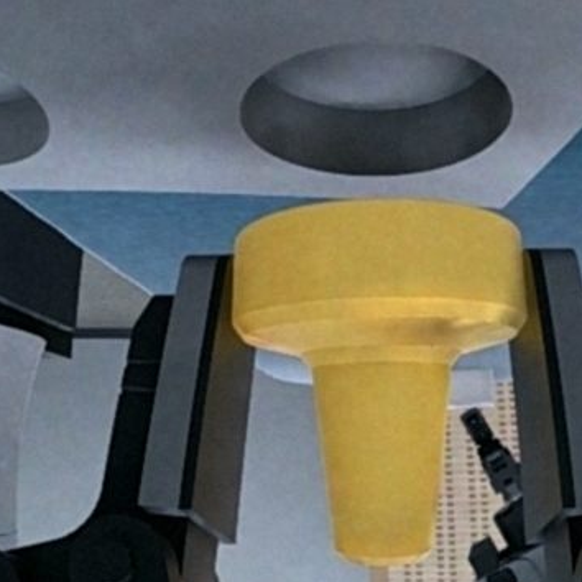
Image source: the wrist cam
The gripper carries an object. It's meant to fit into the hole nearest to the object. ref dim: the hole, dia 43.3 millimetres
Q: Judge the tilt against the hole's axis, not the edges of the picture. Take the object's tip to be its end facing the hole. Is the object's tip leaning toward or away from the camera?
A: It's leaning toward the camera.
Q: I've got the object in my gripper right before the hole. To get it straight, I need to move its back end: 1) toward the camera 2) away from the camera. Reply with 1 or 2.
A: 1
